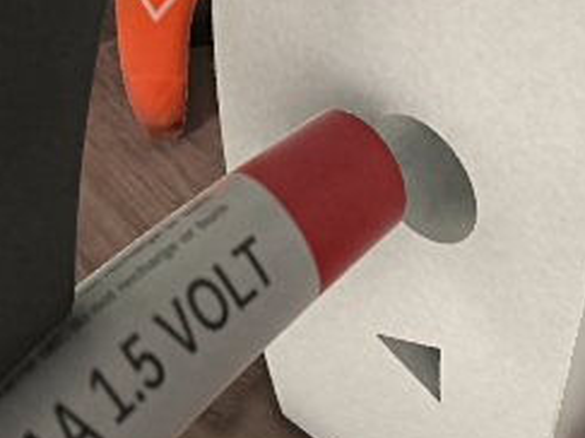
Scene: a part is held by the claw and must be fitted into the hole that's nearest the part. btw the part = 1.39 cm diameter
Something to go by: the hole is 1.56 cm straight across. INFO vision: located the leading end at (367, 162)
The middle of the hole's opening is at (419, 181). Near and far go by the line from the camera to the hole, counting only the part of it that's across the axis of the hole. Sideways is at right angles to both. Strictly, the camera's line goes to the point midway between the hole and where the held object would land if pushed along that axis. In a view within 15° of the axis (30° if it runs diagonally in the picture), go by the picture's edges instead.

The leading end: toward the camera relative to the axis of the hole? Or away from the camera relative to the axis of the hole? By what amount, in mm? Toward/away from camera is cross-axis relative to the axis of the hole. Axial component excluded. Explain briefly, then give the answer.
Leading end at (367, 162), hole at (419, 181)
Gap along the axis ≈ 3.4 mm
Pushed straight in, it lands at (388, 147)
Its miss has a component of 6.3 px away from the camera
Scale that way ≈ 5.36 px/mm
Offset = 6.3 / 5.36 = 1.2 mm
Answer: 1.2 mm away
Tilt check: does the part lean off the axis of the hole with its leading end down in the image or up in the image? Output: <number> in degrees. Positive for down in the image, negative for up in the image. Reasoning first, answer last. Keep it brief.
Leading end at (367, 162)
30 mm back along its center line: (153, 337)
If it were straight, that would be at (149, 333)
The difference has a component of 5.8 px down in the image
At about 12.57 px/mm, that's 5.8 / 12.57 = 0.5 mm
Its rear end leans asin(0.5 / 30) = 1° that way, so its leading end points up in the image
Answer: -1
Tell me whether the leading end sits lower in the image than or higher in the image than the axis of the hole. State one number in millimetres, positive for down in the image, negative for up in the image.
-4.9
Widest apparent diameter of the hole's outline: 147 px
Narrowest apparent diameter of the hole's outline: 85 px
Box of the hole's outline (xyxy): [367, 114, 477, 244]
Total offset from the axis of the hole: 5.0 mm
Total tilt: 1 degree
